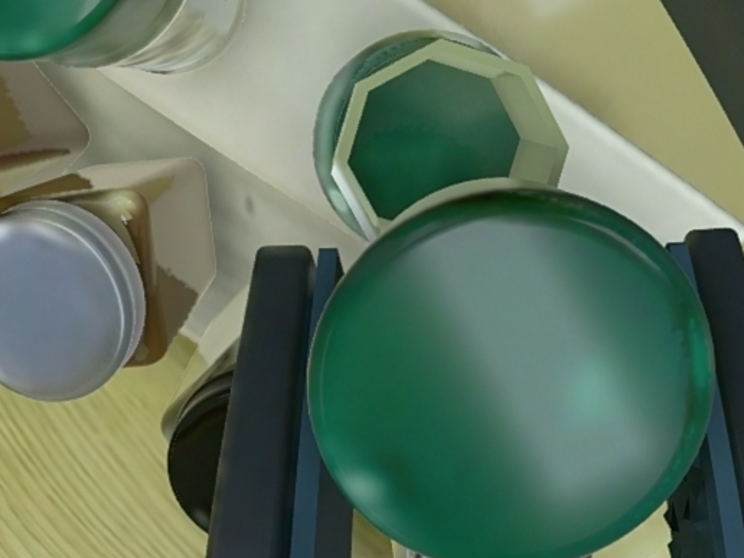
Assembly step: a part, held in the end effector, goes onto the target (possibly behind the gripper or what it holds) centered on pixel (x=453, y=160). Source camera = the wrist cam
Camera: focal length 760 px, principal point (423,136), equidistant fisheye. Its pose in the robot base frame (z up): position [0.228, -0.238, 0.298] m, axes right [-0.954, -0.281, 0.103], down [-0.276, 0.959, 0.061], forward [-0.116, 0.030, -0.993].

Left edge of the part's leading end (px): (345,330)
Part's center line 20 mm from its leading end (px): (513,390)
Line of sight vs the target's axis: 10°
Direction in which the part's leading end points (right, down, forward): [0.04, 0.00, 1.00]
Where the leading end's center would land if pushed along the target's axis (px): (483,306)

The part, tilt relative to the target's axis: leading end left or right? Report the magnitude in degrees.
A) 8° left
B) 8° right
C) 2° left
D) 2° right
B

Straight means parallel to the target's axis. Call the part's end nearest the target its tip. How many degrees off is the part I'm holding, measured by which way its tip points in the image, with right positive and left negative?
8°

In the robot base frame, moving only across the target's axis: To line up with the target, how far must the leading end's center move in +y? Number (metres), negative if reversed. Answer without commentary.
-0.016

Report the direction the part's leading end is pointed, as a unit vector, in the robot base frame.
[-0.15, 0.02, -0.99]

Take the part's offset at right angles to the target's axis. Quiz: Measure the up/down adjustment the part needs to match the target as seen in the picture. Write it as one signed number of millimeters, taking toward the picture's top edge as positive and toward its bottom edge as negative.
+18 mm

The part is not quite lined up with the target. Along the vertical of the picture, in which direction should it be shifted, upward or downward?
Upward

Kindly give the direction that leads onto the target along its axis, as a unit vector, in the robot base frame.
[0.00, 0.00, -1.00]

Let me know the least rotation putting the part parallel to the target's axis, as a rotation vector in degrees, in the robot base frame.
[-1, -9, 0]

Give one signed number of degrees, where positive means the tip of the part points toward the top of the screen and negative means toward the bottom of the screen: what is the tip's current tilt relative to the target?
-3

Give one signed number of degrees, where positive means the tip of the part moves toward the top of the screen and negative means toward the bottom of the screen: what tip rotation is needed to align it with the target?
3
